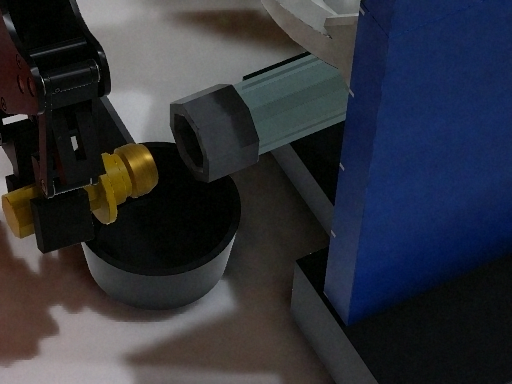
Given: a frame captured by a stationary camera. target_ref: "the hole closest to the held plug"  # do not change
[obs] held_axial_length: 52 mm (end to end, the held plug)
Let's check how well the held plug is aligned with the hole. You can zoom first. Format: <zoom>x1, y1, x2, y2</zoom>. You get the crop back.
<zoom>0, 40, 280, 320</zoom>
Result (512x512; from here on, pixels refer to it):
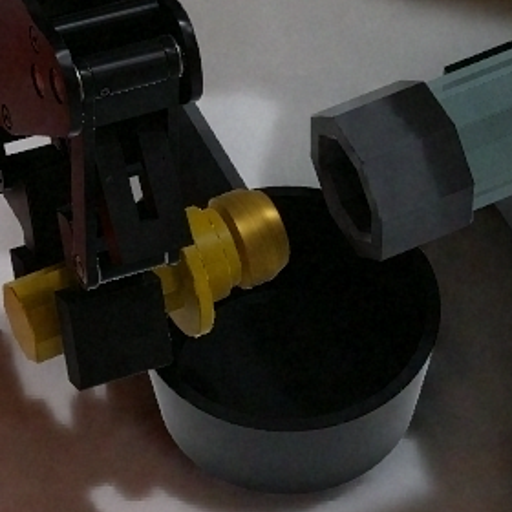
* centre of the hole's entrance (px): (344, 188)
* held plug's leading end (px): (272, 227)
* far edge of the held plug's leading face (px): (261, 231)
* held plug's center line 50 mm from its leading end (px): (29, 320)
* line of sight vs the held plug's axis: 73 deg
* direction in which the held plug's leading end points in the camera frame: [0.87, -0.35, 0.34]
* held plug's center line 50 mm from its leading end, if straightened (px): (29, 324)
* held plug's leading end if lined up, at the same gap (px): (269, 218)
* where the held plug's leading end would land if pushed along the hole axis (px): (347, 197)

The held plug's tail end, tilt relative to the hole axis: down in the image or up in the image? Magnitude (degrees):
up, 1 deg

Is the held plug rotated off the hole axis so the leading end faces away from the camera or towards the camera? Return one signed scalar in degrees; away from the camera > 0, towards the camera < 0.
1

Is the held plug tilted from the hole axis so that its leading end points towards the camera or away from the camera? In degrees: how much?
away, 1 deg
